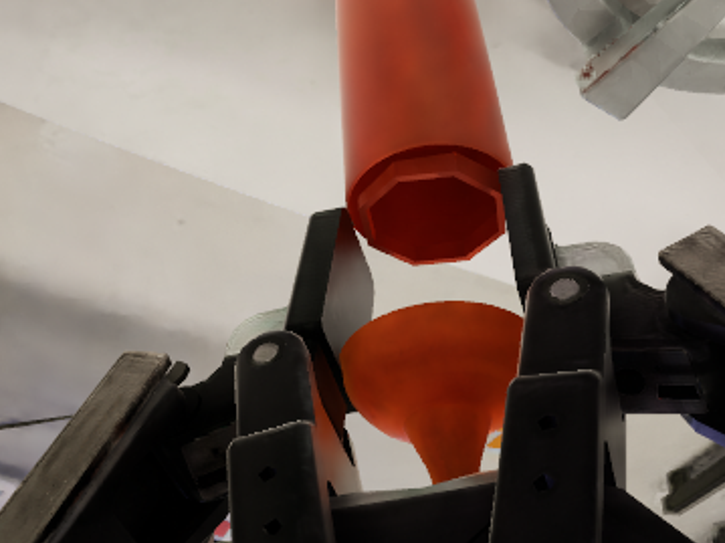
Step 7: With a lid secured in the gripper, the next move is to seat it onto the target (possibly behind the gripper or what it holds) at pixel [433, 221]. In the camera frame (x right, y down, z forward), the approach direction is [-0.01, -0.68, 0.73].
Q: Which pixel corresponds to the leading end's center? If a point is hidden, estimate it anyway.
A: x=440, y=359
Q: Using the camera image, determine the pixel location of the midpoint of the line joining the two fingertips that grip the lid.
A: x=431, y=225
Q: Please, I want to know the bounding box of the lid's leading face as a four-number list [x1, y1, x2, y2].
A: [338, 298, 542, 410]
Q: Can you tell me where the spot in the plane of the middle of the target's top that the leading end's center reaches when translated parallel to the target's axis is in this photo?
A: x=434, y=223
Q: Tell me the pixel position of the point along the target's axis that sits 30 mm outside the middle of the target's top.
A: x=439, y=354
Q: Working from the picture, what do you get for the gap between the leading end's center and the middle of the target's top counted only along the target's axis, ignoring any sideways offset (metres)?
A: 0.0306
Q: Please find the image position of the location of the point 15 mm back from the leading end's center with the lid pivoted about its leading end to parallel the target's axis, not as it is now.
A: x=444, y=436
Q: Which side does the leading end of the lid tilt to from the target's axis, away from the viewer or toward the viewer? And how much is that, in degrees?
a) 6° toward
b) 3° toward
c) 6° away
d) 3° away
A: d
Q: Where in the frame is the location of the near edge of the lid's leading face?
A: x=438, y=298
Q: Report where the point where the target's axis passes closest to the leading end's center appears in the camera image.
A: x=439, y=357
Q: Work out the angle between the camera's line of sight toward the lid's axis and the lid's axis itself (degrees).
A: 56
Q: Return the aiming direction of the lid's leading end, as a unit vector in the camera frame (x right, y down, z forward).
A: [-0.04, -0.64, 0.77]
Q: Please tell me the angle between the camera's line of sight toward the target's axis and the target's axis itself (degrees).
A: 51
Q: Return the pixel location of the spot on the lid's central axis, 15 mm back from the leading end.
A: x=446, y=434
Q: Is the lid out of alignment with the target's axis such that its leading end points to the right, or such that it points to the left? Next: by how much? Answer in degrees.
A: 1° left
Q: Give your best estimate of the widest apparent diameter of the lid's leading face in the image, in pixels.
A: 204
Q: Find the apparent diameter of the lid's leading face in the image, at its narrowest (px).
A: 111
